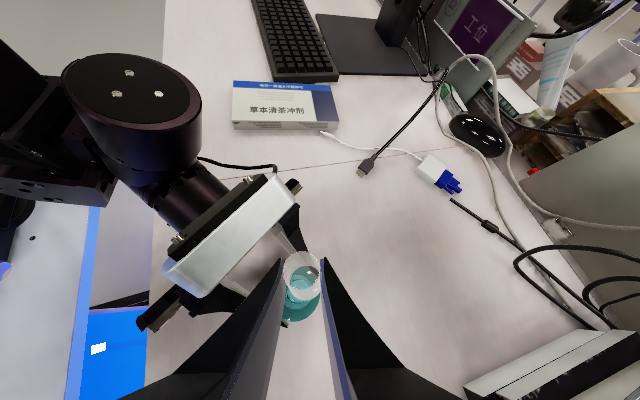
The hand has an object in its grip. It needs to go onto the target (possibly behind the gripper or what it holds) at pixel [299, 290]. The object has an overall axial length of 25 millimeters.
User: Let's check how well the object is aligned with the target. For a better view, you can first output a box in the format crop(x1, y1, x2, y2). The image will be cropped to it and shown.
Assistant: crop(260, 230, 360, 330)
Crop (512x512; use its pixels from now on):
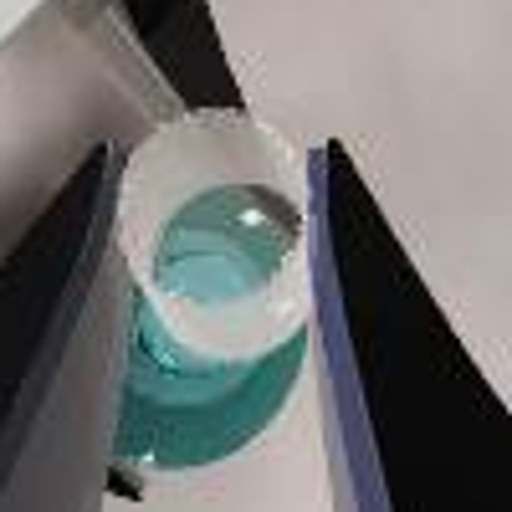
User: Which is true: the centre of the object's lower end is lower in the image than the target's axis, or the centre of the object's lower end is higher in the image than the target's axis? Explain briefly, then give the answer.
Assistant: Leading end at (235, 264), target at (201, 310)
Gap along the axis ≈ 26.1 mm
Pushed straight on, it lands at (217, 276)
Its miss has a component of 34.7 px toward the top of the picture
Scale that way ≈ 7.84 px/mm
Offset = 34.7 / 7.84 = 4.4 mm
So: higher
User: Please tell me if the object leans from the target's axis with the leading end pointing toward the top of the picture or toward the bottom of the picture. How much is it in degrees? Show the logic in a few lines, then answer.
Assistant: Leading end at (235, 264)
20 mm back along its center line: (217, 215)
If it were straight, that would be at (254, 251)
The difference has a component of 36.2 px toward the top of the picture
At about 10.58 px/mm, that's 36.2 / 10.58 = 3.4 mm
Its back end leans asin(3.4 / 20) = 10° that way, so its leading end points toward the bottom of the picture
So: down, 10°
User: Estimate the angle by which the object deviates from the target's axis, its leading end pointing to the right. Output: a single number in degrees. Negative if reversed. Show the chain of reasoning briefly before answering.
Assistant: Leading end at (235, 264)
20 mm back along its center line: (217, 215)
If it were straight, that would be at (254, 251)
The difference has a component of 37.2 px to the left
At about 9.89 px/mm, that's 37.2 / 9.89 = 3.8 mm
Its back end leans asin(3.8 / 20) = 11° that way, so its leading end points to the right
So: 11
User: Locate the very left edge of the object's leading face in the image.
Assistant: (147, 267)
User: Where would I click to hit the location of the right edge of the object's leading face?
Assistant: (322, 261)
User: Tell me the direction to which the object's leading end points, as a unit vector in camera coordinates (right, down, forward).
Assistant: [0.03, 0.58, 0.81]
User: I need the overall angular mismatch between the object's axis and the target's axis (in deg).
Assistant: 15°
